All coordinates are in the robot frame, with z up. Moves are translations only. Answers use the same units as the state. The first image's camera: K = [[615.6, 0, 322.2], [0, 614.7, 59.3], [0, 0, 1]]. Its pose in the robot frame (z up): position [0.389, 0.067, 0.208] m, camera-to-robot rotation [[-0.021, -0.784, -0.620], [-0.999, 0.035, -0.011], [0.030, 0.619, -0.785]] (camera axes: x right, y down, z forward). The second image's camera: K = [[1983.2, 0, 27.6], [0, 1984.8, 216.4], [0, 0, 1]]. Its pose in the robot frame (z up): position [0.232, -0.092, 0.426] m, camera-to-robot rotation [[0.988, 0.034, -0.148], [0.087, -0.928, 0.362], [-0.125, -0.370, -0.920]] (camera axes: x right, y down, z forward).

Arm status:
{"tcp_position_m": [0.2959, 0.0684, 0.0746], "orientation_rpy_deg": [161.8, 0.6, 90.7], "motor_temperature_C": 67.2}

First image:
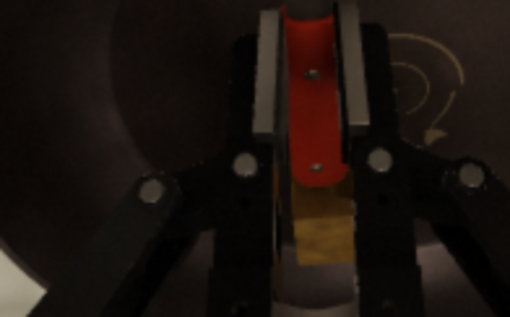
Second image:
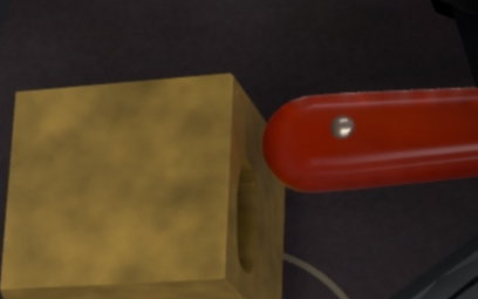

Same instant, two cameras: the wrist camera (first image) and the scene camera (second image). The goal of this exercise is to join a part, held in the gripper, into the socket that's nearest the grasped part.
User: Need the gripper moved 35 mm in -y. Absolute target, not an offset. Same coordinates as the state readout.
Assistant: [0.2959, 0.0334, 0.0746]
